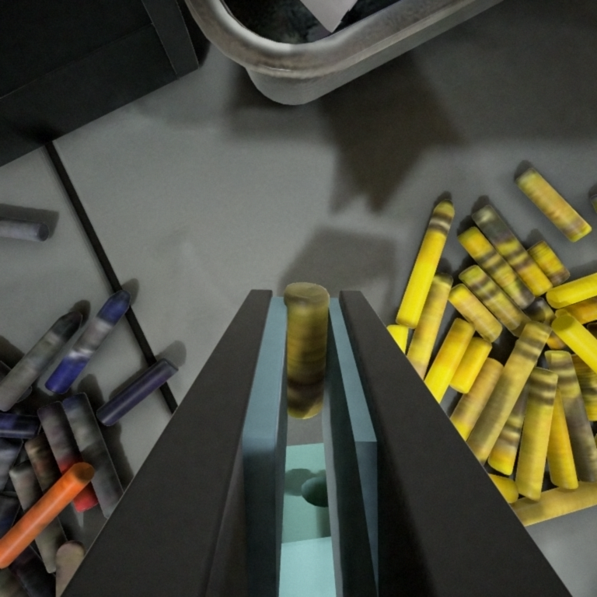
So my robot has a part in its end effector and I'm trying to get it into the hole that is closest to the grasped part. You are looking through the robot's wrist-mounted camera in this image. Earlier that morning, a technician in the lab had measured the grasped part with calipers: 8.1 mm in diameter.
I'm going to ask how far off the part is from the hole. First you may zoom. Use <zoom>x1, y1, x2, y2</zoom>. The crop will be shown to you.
<zoom>160, 270, 480, 590</zoom>
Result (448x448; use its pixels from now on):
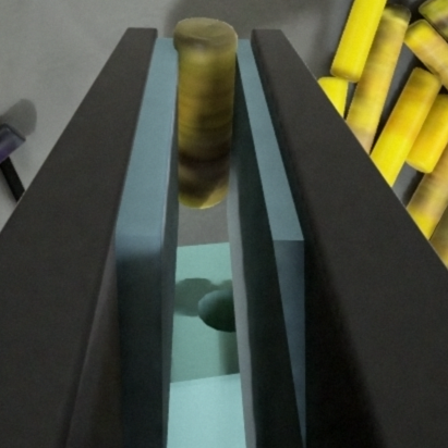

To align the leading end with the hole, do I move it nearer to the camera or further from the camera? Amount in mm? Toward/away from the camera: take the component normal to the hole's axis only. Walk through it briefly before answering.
Leading end at (201, 195), hole at (228, 309)
Gap along the axis ≈ 19.0 mm
Pushed straight in, it lands at (197, 310)
Its miss has a component of 2.7 px nearer to the camera
Scale that way ≈ 4.44 px/mm
Offset = 2.7 / 4.44 = 0.6 mm
So: further, 0.6 mm

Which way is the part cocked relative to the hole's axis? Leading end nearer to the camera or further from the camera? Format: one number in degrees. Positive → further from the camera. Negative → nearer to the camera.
+15

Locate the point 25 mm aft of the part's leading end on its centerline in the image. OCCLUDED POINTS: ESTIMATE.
(206, 43)

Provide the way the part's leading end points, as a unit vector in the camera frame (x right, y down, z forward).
[-0.02, 0.91, 0.42]

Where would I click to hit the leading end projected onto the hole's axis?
(232, 195)

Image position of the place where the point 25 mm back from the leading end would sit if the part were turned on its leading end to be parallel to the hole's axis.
(206, 28)
